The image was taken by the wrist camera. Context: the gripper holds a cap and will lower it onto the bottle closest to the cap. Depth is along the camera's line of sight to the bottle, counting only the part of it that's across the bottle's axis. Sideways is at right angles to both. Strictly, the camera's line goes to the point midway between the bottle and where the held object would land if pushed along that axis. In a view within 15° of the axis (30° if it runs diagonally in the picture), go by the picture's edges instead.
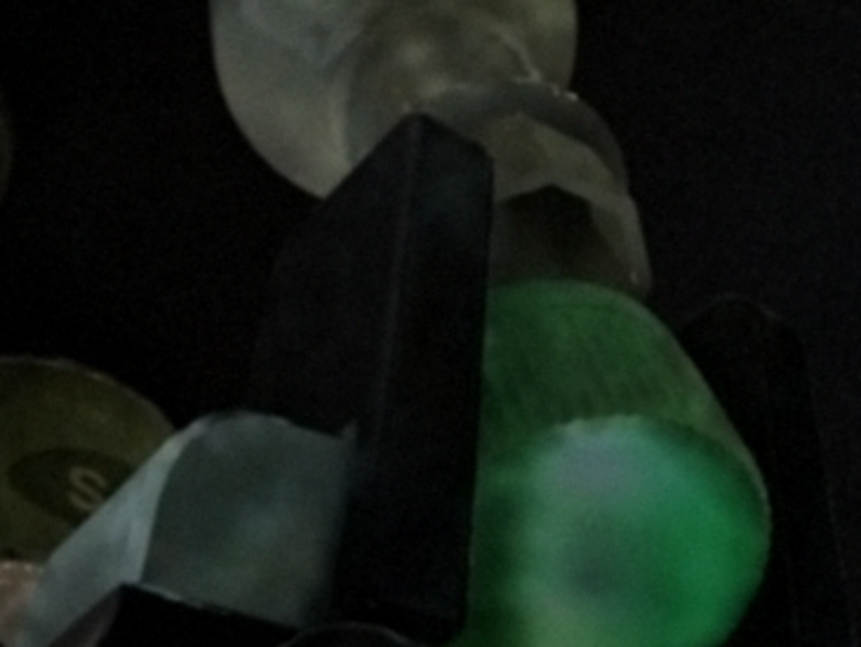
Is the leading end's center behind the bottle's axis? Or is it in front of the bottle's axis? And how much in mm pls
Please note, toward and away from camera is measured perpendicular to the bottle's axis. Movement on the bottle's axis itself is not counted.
behind, 2.5 mm

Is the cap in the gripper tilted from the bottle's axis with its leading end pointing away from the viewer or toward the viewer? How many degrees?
toward, 1°

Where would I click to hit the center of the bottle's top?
(534, 283)

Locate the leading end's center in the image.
(526, 433)

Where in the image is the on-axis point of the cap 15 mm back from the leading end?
(586, 575)

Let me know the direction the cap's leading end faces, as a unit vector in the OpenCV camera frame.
[-0.24, -0.35, 0.91]

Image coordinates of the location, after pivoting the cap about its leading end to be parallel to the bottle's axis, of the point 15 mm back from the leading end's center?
(586, 571)

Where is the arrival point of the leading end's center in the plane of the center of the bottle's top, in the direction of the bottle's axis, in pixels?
(484, 337)

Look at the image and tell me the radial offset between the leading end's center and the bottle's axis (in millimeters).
6.3 mm
